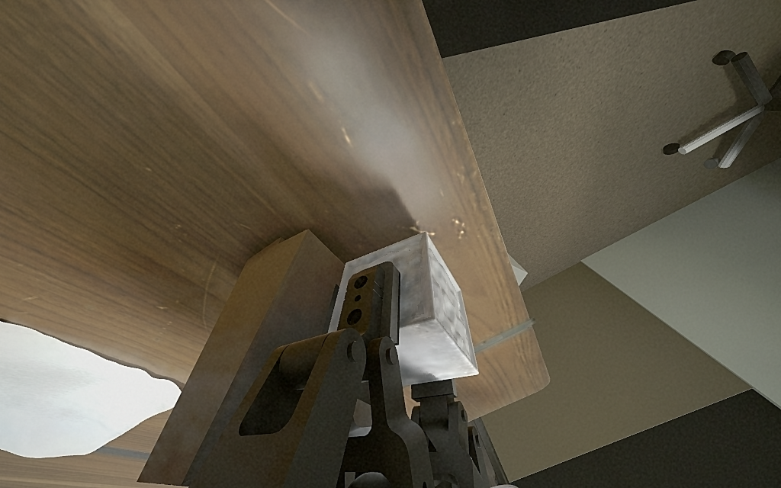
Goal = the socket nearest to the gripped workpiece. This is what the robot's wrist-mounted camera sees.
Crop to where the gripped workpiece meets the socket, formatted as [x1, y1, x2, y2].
[170, 150, 480, 460]
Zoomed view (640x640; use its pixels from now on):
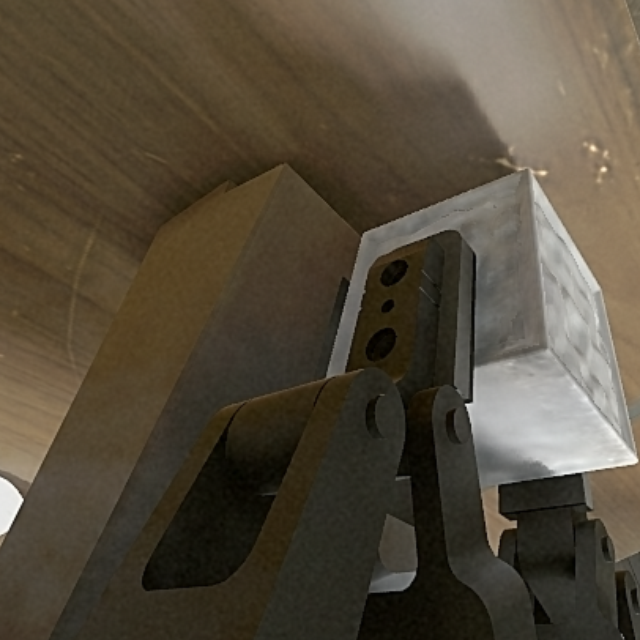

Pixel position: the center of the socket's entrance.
(383, 400)

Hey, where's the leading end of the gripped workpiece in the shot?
(402, 359)

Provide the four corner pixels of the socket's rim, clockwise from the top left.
(342, 275), (440, 362), (425, 532), (289, 464)

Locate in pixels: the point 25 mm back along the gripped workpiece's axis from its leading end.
(482, 337)

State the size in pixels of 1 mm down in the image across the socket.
3.7

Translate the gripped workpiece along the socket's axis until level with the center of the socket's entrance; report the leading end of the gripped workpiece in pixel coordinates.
(367, 368)

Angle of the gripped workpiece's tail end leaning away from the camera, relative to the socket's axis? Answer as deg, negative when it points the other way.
1

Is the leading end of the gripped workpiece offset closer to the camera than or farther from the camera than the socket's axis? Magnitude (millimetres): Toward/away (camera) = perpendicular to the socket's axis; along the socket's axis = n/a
5 mm closer

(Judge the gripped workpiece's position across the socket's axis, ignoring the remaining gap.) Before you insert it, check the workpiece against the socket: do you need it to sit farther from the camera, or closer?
Farther

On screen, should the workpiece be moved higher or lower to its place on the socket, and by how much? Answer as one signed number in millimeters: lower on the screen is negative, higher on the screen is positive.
-10 mm

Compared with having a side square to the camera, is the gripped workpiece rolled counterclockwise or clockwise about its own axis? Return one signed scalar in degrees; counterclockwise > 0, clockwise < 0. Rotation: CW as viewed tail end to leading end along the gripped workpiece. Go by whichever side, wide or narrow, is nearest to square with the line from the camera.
-36
